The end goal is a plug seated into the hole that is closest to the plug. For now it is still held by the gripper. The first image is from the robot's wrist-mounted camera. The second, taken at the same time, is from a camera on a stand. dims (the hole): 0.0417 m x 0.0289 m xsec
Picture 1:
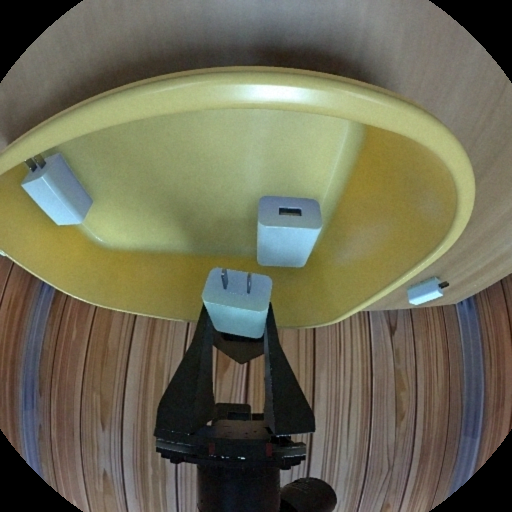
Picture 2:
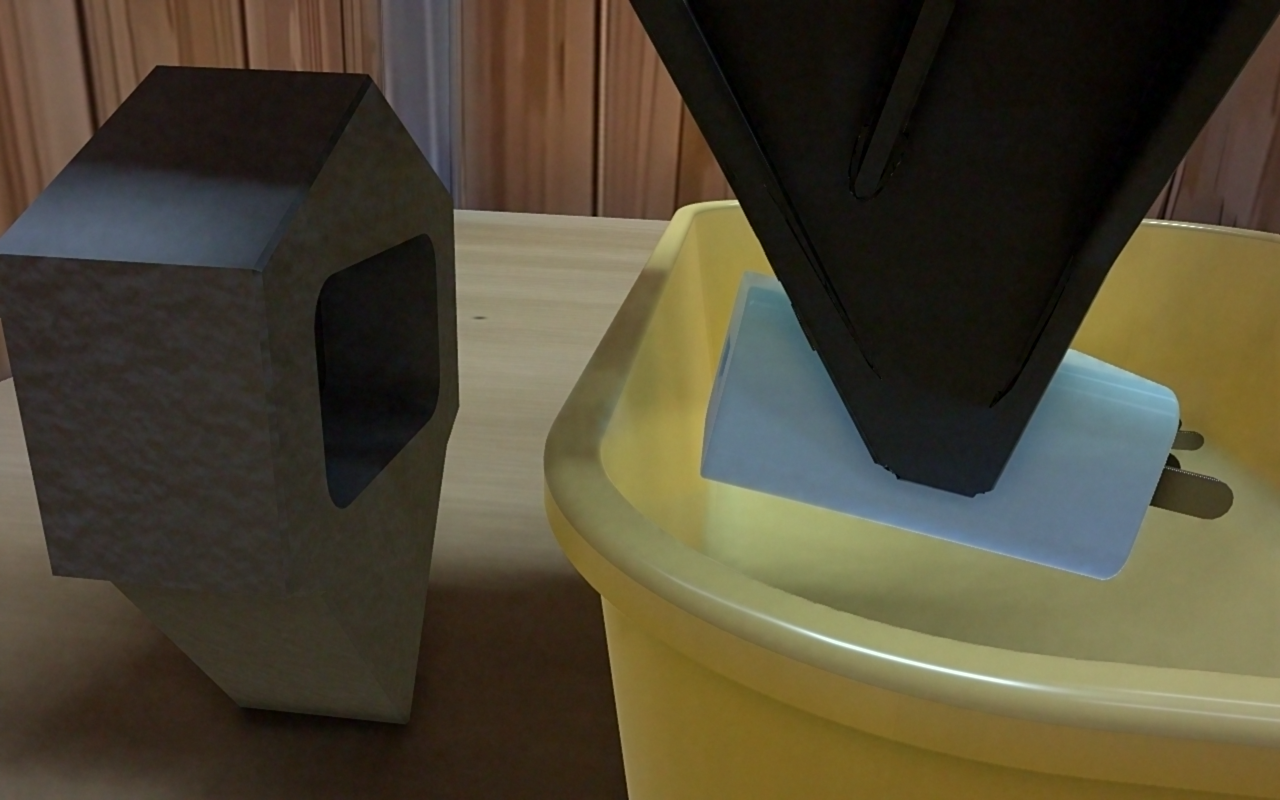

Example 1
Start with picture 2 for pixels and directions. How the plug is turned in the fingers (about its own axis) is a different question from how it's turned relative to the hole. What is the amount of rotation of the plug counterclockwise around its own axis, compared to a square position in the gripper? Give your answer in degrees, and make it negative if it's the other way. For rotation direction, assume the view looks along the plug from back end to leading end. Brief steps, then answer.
Across its leading end, its midline runs from x=701, y=446 to x=746, y=276
Square in the fingers, that would run from x=702, y=441 to x=746, y=278
So it's rolled about 10° clockwise
Answer: -10

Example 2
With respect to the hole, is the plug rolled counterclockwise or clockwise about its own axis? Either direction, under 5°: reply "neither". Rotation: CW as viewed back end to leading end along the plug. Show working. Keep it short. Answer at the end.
Across its leading end, its midline runs from x=701, y=446 to x=746, y=276
Matched to the hole, that would run from x=702, y=443 to x=746, y=277
So it's rolled about 7° clockwise
Answer: Clockwise

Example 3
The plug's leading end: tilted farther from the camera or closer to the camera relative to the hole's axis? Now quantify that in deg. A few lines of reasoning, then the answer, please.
If it were straight, the plug would be seen about 90° from end-on
It's seen about 92° from end-on
Its back end leans 92 - 90 = 2° farther from the camera, so its leading end points closer to the camera
Answer: 2° closer

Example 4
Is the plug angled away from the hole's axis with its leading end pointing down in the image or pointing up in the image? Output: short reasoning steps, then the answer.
Leading end at x=723, y=363
50 mm back along its center line: x=1107, y=458
If it were straight, that would be at x=1126, y=390
The difference has a component of 69.9 px down in the image
At about 7.97 px/mm, that's 69.9 / 7.97 = 8.8 mm
Its back end leans asin(8.8 / 50) = 10° that way, so its leading end points up in the image
Answer: Up
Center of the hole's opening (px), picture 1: x=243, y=326
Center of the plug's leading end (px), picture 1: x=240, y=320
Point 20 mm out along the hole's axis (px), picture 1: x=242, y=323
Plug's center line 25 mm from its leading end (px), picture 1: x=239, y=306
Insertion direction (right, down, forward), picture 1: [0.00, 0.47, 0.88]
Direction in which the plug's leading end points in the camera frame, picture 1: [-0.03, 0.62, 0.78]
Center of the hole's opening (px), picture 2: x=388, y=358
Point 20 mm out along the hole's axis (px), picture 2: x=535, y=368
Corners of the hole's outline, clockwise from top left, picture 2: x=310, y=284, x=434, y=227, x=441, y=407, x=330, y=525
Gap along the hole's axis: 44.7 mm
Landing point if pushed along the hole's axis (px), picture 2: x=387, y=340
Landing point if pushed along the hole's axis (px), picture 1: x=243, y=329

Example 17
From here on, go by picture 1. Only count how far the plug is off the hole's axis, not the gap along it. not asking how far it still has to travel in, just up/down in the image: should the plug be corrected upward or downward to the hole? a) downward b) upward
b

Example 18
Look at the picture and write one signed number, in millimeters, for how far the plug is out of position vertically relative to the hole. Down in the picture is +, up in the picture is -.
+2.5 mm
